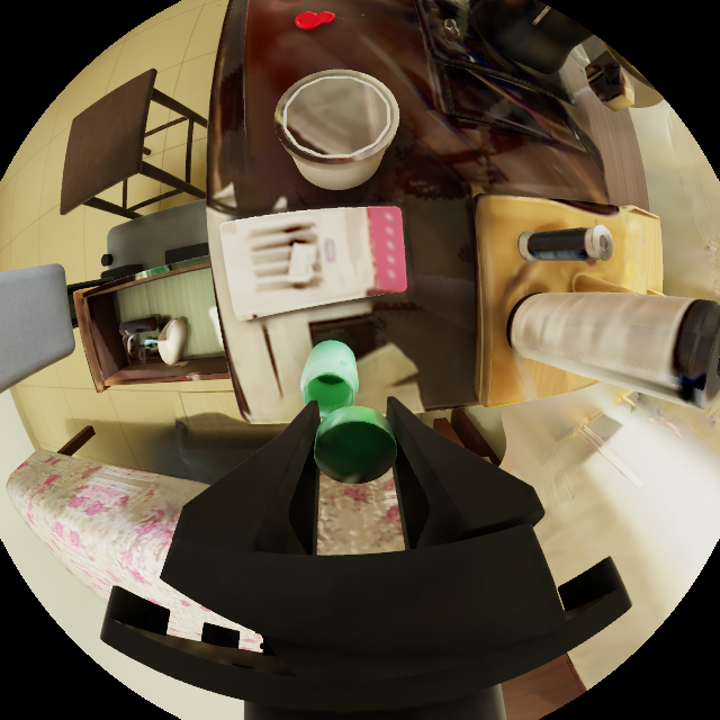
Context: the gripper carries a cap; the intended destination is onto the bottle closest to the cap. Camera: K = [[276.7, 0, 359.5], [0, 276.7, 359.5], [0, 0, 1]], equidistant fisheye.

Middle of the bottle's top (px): (328, 396)
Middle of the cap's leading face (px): (354, 438)
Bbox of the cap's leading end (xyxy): [316, 405, 392, 466]
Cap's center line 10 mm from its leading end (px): (355, 454)
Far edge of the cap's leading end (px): (353, 466)
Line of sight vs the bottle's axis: 27.1°
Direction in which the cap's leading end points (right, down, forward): [-0.06, -0.34, 0.94]
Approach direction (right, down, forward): [-0.06, -0.33, 0.94]
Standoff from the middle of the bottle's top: 28 mm
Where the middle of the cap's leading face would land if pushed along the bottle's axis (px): (351, 404)
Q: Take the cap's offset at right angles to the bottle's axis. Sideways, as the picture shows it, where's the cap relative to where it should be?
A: Too far right
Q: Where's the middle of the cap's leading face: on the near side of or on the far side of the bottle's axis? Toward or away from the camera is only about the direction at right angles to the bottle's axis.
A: Far side
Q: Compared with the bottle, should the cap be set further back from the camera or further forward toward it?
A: Further forward
